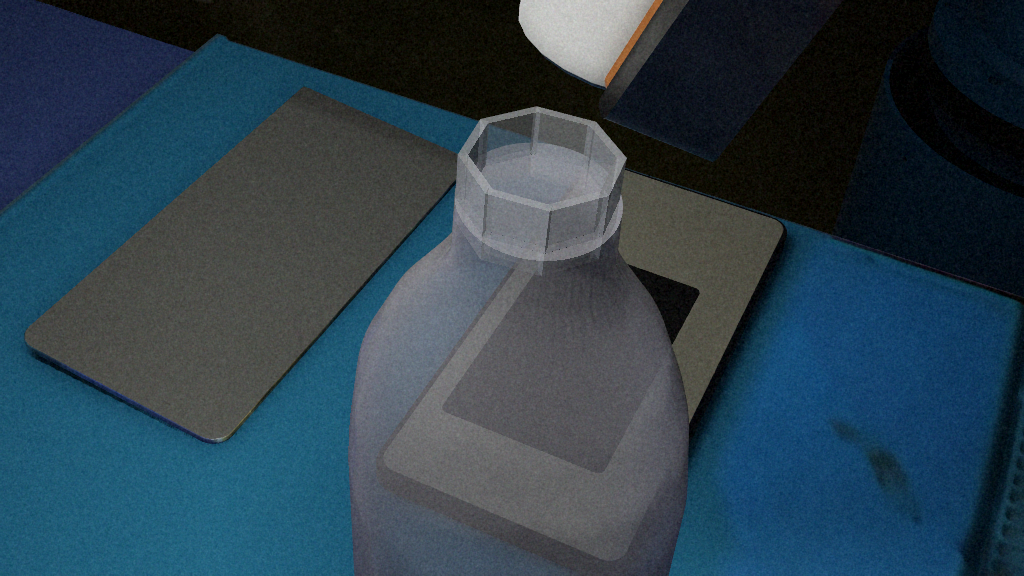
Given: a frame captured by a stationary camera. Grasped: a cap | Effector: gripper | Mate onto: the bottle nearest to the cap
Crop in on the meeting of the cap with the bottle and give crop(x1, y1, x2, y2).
crop(270, 0, 800, 530)
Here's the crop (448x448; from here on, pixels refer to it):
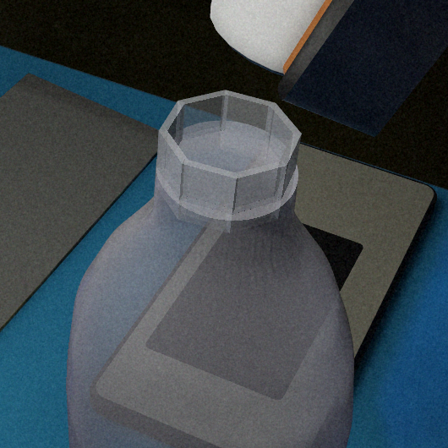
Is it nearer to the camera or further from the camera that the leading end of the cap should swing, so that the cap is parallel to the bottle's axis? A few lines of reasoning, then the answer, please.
If it were straight, the cap would be seen about 58° from end-on
It's seen about 64° from end-on
Its tail end leans 64 - 58 = 6° further from the camera, so its leading end points nearer to the camera
Answer: Further
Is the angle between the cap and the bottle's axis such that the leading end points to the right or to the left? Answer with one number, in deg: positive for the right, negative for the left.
-8
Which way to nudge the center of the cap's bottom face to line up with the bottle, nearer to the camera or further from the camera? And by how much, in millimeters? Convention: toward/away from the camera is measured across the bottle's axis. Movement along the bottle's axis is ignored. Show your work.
Leading end at (305, 36), bottle at (230, 131)
Gap along the axis ≈ 24.8 mm
Pushed straight on, it lands at (287, 164)
Its miss has a component of 26.1 px nearer to the camera
Scale that way ≈ 3.64 px/mm
Offset = 26.1 / 3.64 = 7.2 mm
Answer: 7.2 mm further
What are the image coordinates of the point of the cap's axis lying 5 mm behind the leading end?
(314, 7)
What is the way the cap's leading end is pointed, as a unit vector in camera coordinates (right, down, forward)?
[-0.20, 0.76, 0.62]
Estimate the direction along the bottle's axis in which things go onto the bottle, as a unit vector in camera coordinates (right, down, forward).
[-0.06, 0.72, 0.69]
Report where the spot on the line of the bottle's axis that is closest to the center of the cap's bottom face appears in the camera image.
(242, 5)
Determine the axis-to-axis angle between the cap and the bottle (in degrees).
10
